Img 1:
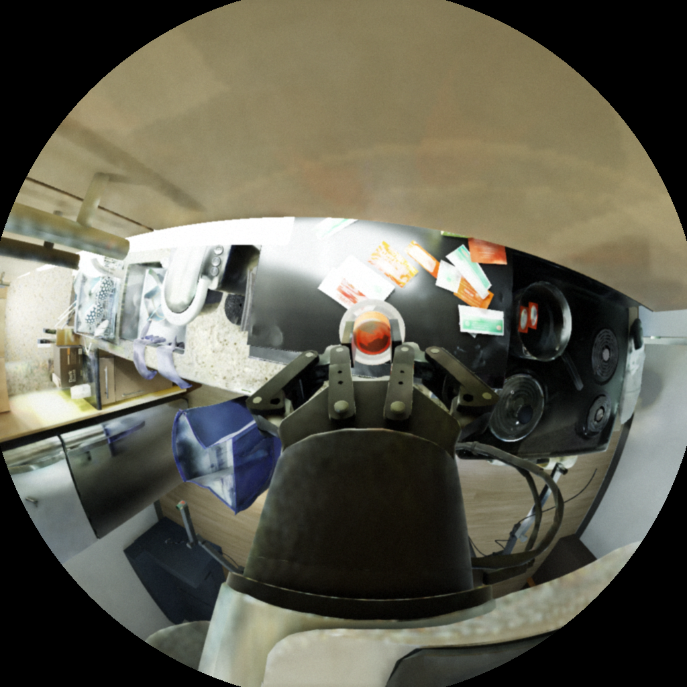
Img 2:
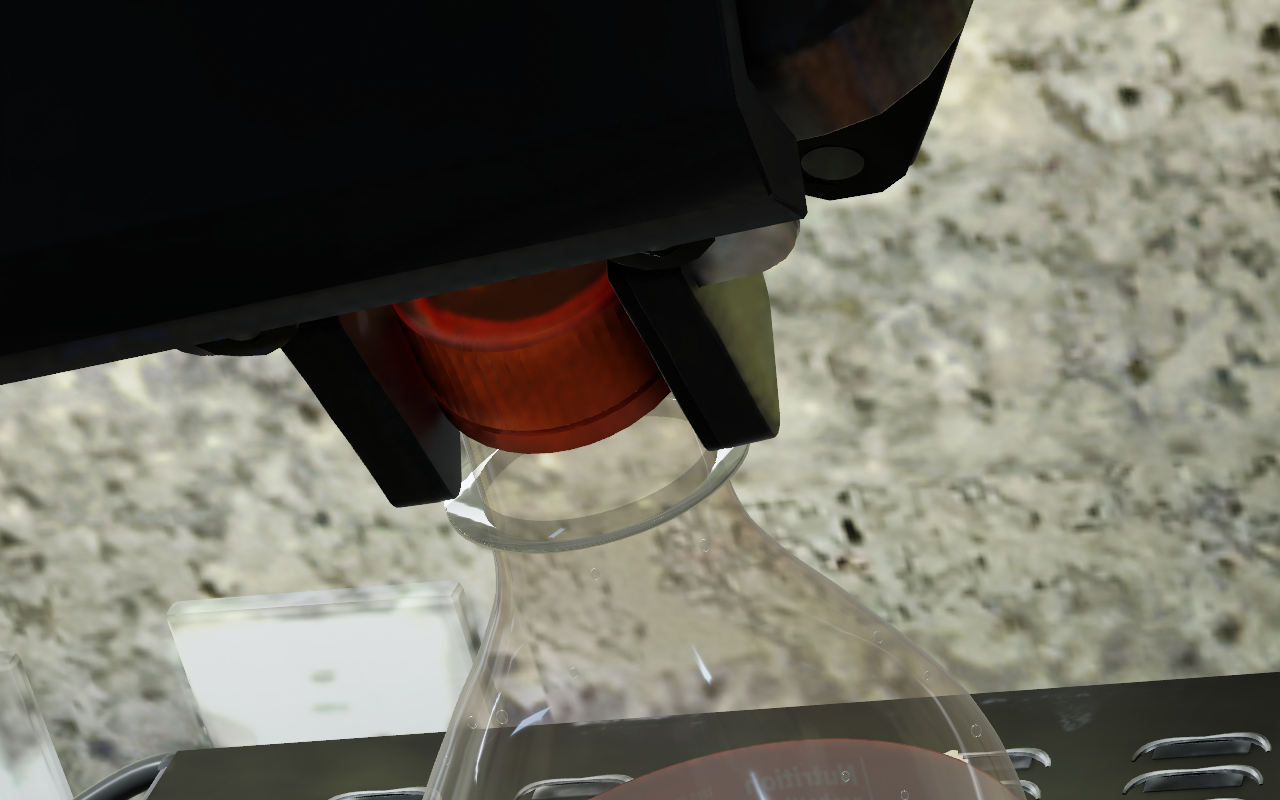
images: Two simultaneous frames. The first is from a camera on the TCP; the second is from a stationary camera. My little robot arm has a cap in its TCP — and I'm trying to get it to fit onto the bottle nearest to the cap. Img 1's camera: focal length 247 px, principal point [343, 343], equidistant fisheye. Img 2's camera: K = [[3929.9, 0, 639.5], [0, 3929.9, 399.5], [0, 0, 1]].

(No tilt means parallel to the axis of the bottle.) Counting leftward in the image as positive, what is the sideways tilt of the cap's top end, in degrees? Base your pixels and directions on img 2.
6°

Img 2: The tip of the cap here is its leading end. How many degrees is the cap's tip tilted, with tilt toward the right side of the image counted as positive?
6°

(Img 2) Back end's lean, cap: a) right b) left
b

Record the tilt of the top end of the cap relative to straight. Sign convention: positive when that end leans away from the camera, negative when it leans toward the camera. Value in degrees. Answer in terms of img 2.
-22°

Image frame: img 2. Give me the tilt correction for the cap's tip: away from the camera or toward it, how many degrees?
Toward the camera, 22°

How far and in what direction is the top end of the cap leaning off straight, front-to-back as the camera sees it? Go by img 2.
22° toward the camera

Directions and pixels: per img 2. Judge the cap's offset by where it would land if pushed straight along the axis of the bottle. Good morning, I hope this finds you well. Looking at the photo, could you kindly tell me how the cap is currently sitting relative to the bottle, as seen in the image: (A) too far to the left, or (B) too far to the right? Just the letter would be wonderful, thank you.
B

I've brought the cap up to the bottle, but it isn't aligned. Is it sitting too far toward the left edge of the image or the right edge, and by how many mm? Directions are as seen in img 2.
The right edge, 1 mm

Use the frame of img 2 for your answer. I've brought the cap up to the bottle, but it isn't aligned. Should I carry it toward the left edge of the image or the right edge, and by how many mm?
The left edge, 1 mm
